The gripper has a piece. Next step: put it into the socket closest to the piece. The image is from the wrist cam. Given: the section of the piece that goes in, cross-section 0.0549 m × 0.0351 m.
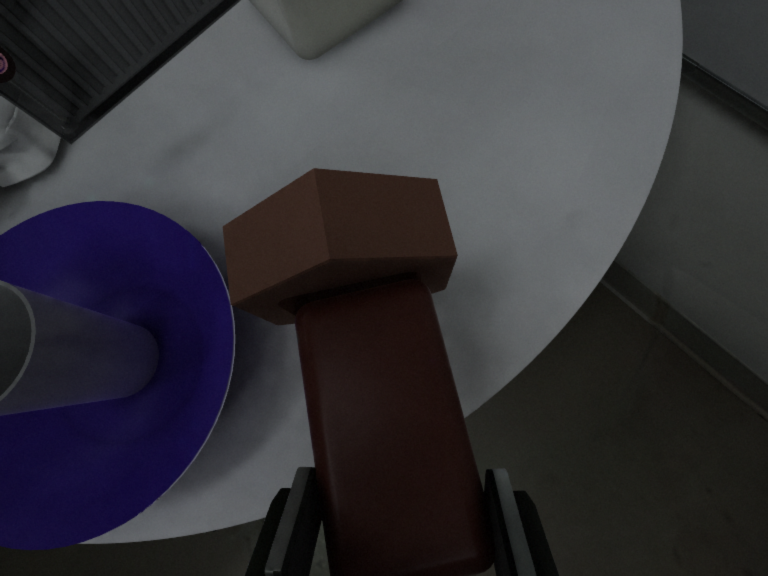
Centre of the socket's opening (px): (353, 296)
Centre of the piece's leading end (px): (363, 298)
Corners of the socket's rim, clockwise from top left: (270, 301), (422, 268), (419, 292), (299, 318)
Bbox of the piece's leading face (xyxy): [298, 274, 419, 318]
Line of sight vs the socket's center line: 76°
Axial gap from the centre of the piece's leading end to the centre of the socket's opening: 3.0 mm
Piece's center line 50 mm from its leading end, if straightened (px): (387, 420)
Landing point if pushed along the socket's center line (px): (362, 291)
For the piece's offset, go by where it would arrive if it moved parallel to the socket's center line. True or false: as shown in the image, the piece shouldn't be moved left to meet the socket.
False
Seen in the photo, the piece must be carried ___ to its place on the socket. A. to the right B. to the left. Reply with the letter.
B
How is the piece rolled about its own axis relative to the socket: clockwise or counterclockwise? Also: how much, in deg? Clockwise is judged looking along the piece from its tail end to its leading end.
Counterclockwise, 1°
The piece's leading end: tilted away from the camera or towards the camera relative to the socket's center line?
Away
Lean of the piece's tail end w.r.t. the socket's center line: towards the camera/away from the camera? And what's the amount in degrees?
Towards, 3°
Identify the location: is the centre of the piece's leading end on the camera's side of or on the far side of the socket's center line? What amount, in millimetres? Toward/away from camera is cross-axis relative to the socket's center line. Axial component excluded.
Camera's side, 6.0 mm
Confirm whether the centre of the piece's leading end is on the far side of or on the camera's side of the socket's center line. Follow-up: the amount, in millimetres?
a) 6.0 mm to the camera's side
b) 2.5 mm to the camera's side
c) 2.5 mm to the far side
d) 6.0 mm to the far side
a
